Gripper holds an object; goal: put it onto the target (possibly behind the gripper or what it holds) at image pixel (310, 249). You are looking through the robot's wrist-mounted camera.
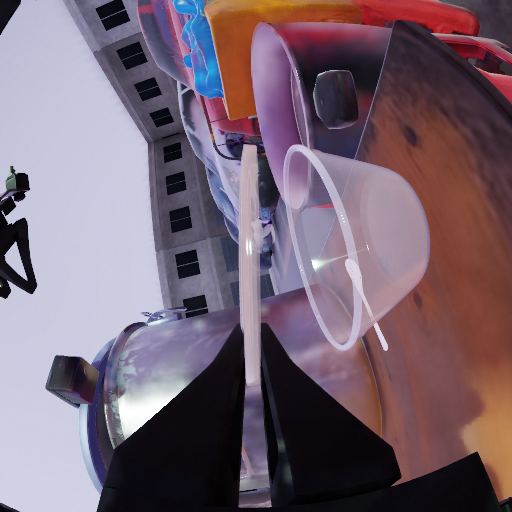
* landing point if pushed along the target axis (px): (315, 250)
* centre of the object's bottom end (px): (257, 265)
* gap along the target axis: 3.8 cm
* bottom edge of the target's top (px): (332, 346)
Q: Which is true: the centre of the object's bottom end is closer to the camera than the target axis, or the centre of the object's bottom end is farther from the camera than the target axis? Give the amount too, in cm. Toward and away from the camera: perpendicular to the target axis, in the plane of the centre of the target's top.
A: Hard to tell from this view: probably between 2.3 cm closer and 1.0 cm closer. A closer look or another angle would help.
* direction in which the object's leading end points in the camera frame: [1.00, -0.01, 0.01]
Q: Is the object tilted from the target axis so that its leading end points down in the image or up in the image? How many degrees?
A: 13° down
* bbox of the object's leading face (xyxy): [255, 145, 260, 384]
